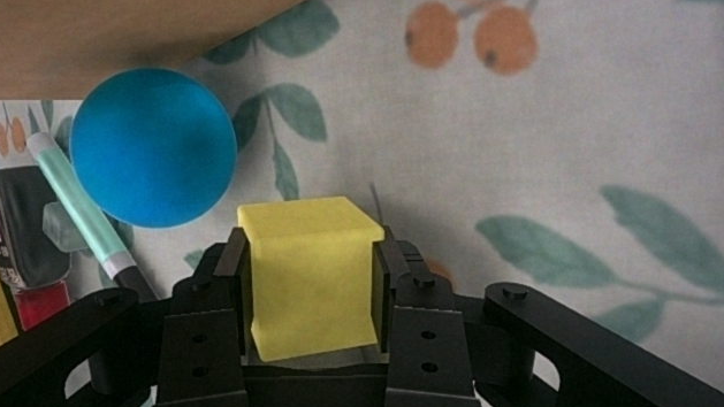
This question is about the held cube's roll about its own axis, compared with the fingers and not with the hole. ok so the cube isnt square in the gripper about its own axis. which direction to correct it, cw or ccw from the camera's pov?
cw
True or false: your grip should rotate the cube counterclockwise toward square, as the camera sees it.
False
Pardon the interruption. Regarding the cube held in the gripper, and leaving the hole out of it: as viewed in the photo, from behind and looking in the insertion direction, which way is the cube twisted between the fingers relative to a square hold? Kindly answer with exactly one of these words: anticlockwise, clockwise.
anticlockwise
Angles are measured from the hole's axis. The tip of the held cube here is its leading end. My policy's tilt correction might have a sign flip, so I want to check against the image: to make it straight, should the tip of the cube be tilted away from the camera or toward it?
The tip should be tilted toward the camera.
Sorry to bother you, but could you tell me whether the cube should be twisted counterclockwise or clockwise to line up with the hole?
Clockwise
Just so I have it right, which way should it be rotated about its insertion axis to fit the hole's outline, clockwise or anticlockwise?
Clockwise
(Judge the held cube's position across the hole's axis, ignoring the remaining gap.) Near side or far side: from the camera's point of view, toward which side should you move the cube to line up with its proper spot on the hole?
Near side
